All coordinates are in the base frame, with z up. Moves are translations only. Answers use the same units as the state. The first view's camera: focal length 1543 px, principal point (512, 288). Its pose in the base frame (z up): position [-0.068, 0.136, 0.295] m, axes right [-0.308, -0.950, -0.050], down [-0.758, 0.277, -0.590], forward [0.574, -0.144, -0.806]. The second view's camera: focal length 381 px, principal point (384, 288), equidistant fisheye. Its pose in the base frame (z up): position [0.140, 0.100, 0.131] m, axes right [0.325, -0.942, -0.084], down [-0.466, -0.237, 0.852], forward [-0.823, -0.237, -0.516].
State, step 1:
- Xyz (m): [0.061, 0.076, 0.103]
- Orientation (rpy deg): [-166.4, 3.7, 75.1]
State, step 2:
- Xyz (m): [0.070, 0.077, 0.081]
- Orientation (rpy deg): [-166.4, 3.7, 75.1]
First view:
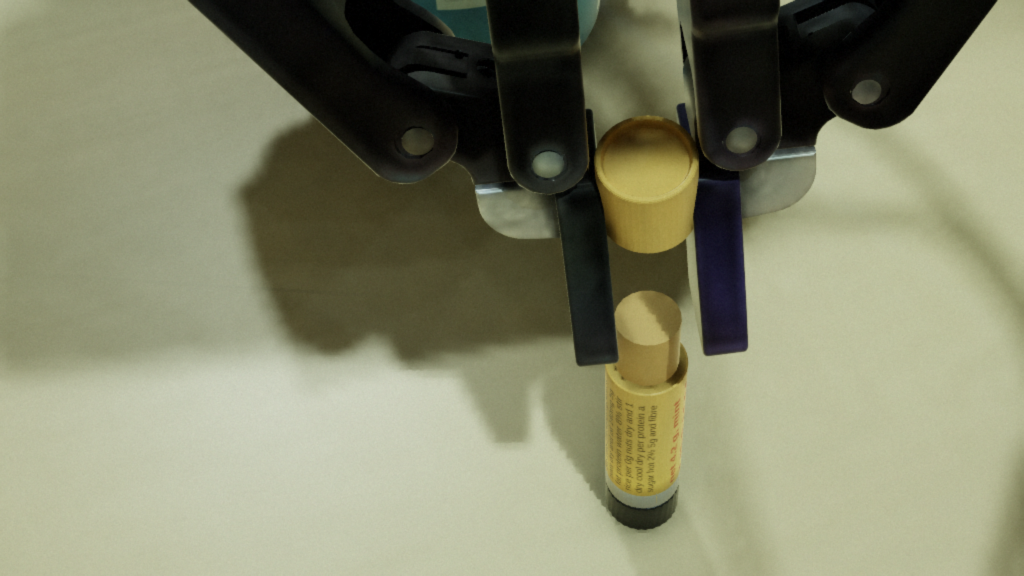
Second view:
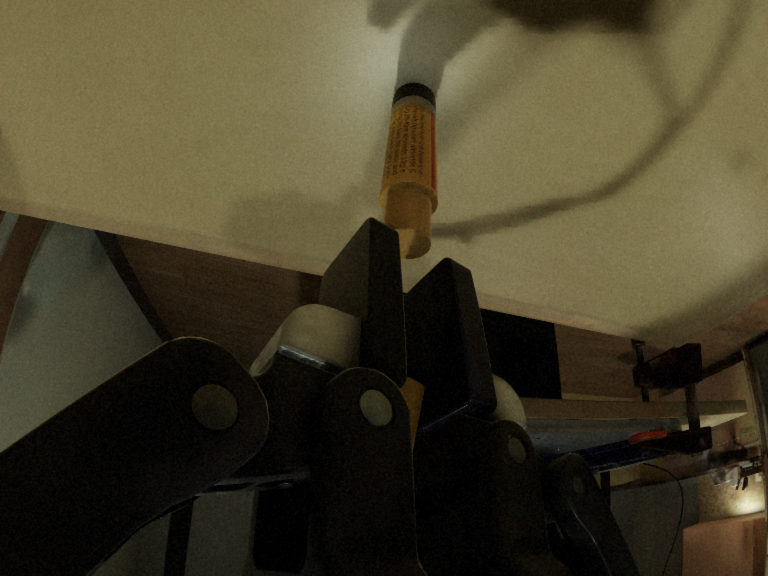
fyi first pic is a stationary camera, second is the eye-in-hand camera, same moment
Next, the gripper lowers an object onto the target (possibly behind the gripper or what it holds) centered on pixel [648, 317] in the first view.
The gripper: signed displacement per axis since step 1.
[0.009, 0.001, -0.022]

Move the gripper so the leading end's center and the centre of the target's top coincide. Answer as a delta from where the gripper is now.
[0.002, -0.001, -0.032]
